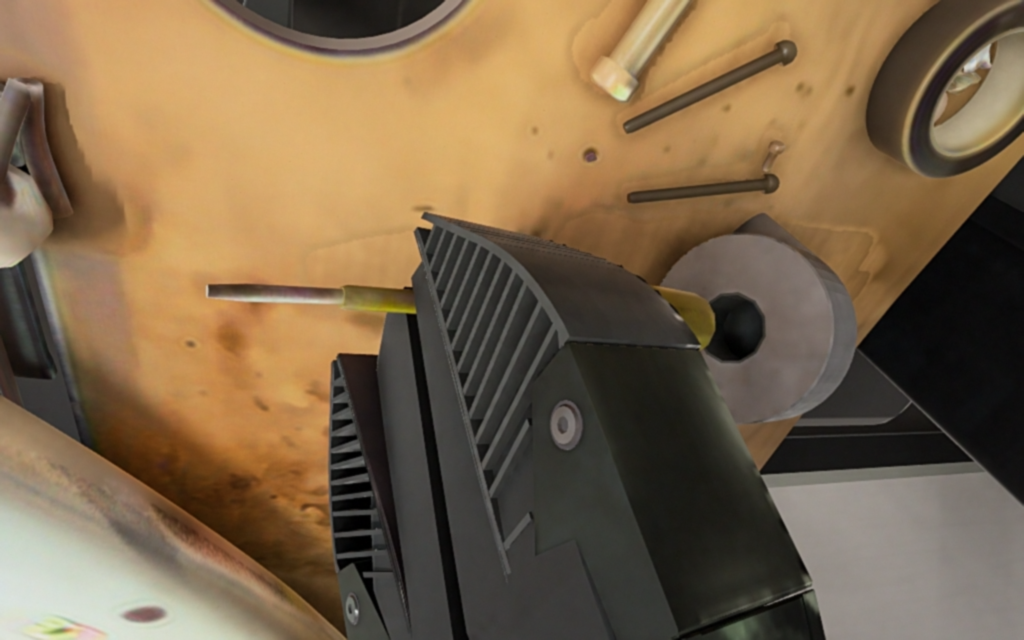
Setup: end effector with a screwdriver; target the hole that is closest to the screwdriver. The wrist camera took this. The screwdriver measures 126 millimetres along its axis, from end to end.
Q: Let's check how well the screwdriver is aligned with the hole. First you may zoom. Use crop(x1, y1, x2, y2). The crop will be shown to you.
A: crop(620, 270, 820, 470)
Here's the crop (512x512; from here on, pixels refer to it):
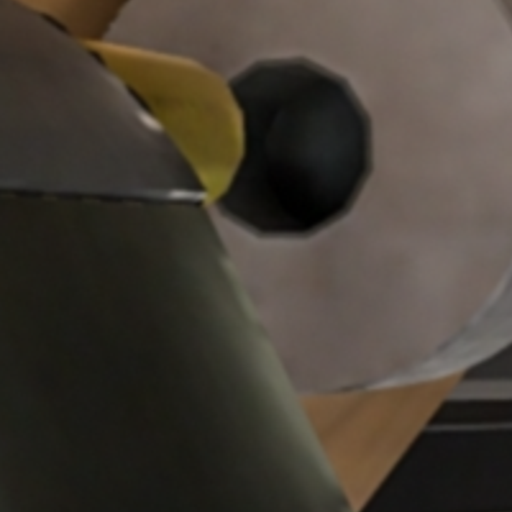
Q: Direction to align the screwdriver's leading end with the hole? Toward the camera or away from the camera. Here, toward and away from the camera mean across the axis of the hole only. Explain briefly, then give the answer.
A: Leading end at [181, 138], hole at [281, 148]
Gap along the axis ≈ 27.7 mm
Pushed straight in, it lands at [293, 151]
Its miss has a component of 12.1 px toward the camera
Scale that way ≈ 7.69 px/mm
Offset = 12.1 / 7.69 = 1.6 mm
Final answer: away
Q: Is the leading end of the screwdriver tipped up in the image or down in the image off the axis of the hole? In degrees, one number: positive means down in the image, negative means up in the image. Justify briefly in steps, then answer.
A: Leading end at [181, 138]
10 mm back along its center line: [124, 134]
If it were straight, that would be at [134, 132]
The difference has a component of 2.3 px down in the image
At about 9.28 px/mm, that's 2.3 / 9.28 = 0.2 mm
Its tail end leans asin(0.2 / 10) = 1° that way, so its leading end points up in the image
Final answer: -1
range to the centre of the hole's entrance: 20.5 cm
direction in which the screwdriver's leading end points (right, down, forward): [0.79, 0.05, 0.61]
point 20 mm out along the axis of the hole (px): [202, 138]
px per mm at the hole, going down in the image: 8.0
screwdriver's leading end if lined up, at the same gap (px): [168, 134]
